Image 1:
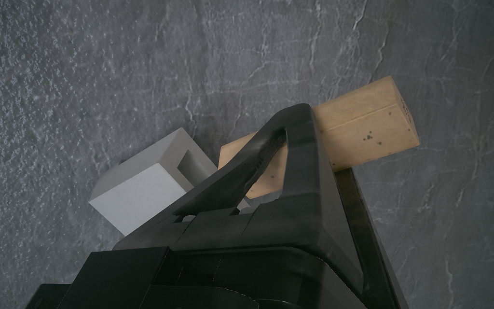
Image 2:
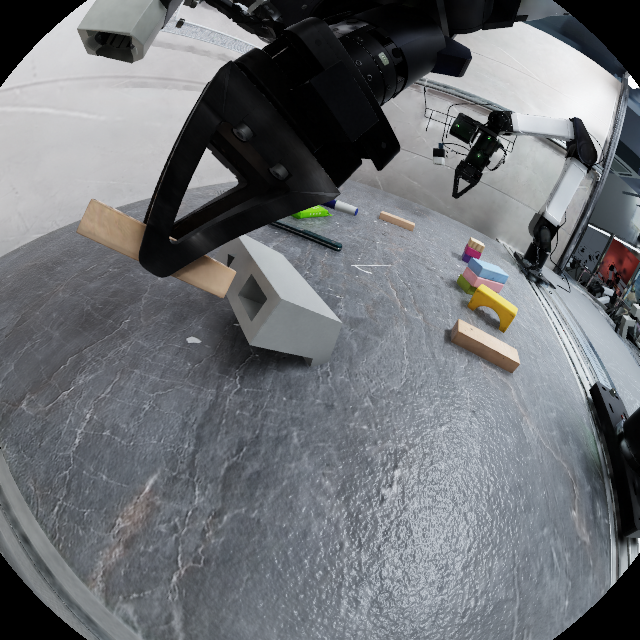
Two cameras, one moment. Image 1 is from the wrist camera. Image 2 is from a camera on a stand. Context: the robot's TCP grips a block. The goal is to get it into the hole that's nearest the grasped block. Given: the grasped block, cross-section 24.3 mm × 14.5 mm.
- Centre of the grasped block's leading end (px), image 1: (235, 173)
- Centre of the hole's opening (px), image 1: (199, 177)
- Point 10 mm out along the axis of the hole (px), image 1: (215, 169)
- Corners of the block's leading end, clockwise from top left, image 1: (220, 146), (252, 174), (250, 199), (216, 172)
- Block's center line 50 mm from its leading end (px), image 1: (339, 135)
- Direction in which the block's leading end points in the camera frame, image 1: [-0.81, 0.32, 0.49]
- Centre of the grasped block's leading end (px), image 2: (222, 279)
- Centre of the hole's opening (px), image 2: (251, 296)
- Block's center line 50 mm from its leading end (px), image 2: (134, 237)
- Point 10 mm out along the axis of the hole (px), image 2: (236, 291)
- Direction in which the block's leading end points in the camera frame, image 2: [0.62, 0.31, 0.72]
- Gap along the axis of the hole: 17.4 mm
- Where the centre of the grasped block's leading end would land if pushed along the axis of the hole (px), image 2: (248, 289)
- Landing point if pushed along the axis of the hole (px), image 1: (207, 187)
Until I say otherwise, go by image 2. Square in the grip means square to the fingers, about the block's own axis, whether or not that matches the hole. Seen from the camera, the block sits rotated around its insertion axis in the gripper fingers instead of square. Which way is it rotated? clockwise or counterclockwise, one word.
counterclockwise
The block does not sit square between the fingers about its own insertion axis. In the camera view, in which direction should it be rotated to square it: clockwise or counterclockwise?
Clockwise
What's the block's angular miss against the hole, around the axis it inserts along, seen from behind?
17 degrees counterclockwise
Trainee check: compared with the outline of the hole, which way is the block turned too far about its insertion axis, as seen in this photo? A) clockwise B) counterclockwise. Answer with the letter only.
B
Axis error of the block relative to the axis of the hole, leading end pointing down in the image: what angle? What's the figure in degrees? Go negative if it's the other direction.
4
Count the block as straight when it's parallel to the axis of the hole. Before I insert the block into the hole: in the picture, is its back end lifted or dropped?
Lifted
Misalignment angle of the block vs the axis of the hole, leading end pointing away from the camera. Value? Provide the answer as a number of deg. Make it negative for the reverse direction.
-2
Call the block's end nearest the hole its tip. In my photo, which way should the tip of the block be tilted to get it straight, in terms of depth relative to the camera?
Away from the camera
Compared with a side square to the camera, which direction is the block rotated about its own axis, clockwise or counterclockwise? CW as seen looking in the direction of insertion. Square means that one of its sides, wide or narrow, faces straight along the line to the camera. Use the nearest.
Clockwise
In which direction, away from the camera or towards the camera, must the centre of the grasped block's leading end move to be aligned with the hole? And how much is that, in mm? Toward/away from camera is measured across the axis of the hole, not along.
Towards, 5.0 mm
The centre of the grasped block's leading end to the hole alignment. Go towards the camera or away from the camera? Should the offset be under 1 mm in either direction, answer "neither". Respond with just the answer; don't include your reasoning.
Towards
